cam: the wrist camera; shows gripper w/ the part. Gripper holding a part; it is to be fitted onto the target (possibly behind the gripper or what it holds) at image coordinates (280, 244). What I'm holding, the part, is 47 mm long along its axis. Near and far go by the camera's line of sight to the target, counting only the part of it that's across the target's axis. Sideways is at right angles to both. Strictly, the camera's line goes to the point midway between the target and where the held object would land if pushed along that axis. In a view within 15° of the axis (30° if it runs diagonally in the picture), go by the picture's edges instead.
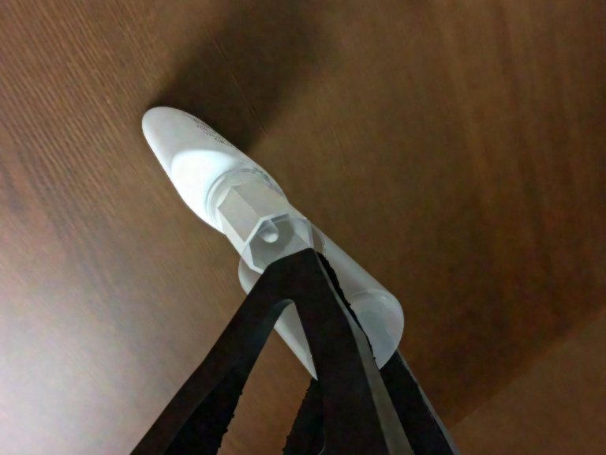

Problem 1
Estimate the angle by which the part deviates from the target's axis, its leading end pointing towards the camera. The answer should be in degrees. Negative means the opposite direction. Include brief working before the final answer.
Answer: Leading end at (283, 261)
10 mm back along its center line: (296, 275)
If it were straight, that would be at (295, 274)
The difference has a component of 1.9 px away from the camera
At about 2.58 px/mm, that's 1.9 / 2.58 = 0.7 mm
Its rear end leans asin(0.7 / 10) = 4° that way, so its leading end points towards the camera
Final answer: 4

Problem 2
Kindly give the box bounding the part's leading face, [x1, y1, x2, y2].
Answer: [238, 217, 325, 303]

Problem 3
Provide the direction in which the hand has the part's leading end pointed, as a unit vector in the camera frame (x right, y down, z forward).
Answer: [-0.46, -0.40, 0.80]

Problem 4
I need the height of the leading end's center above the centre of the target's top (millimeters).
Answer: 9.0 mm

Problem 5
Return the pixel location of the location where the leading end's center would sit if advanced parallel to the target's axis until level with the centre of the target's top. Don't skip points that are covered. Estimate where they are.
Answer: (273, 250)
